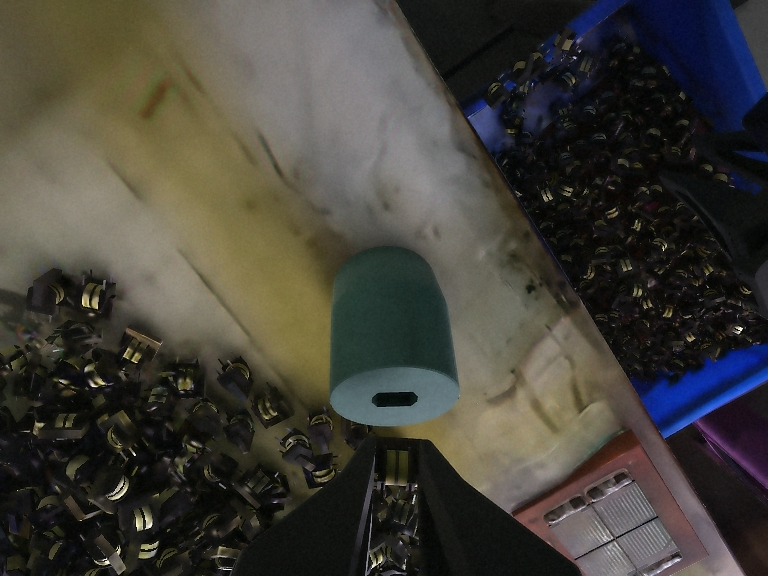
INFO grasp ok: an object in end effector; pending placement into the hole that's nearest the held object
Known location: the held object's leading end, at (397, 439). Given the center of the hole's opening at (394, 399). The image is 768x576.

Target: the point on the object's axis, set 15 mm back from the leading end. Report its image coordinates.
(395, 488)
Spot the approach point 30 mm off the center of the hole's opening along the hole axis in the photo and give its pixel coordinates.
(400, 488)
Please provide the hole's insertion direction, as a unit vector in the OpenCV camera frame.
[-0.04, -0.78, 0.62]
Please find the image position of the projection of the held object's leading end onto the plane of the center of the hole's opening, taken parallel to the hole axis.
(394, 392)
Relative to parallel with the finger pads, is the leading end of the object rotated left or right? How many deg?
0°
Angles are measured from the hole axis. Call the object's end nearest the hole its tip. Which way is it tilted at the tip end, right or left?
right
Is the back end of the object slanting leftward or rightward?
It slants leftward.
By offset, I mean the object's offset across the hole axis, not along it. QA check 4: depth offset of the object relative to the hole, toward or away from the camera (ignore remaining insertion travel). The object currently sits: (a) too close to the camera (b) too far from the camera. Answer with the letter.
a
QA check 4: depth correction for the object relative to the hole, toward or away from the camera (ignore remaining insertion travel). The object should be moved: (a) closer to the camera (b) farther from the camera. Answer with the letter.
b
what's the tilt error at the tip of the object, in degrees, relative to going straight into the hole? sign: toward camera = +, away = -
+4°
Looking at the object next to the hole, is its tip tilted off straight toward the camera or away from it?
Its tip is tilted off toward the camera.
